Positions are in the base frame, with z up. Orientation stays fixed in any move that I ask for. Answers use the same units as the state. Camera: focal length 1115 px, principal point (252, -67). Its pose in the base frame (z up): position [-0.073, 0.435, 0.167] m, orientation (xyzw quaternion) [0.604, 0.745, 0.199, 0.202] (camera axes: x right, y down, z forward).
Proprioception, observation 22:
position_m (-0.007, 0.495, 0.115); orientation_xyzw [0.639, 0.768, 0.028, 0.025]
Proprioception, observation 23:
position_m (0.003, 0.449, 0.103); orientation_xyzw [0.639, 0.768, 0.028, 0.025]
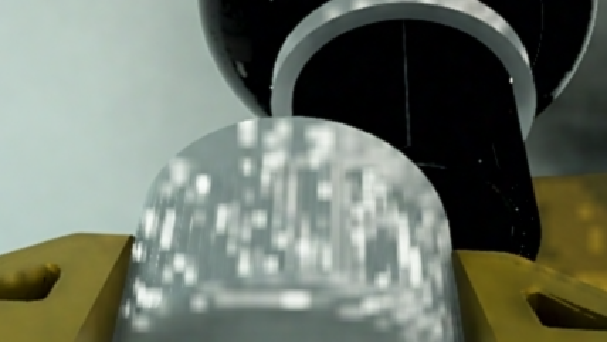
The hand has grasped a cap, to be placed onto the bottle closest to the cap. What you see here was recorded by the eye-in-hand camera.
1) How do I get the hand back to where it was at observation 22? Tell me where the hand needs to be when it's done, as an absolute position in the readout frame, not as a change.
(-0.007, 0.495, 0.115)
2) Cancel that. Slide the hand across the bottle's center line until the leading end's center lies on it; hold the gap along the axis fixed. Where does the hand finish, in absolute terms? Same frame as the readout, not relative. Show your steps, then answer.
Now at (0.003, 0.449, 0.103)
Move by (0.001, 0.011, 0.000)
x: 0.003 + 0.001 = 0.004
y: 0.449 + 0.011 = 0.460
z: 0.103 + 0.000 = 0.103
=> (0.004, 0.460, 0.103)
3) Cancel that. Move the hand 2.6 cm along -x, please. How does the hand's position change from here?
(-0.026, 0.000, 0.000)
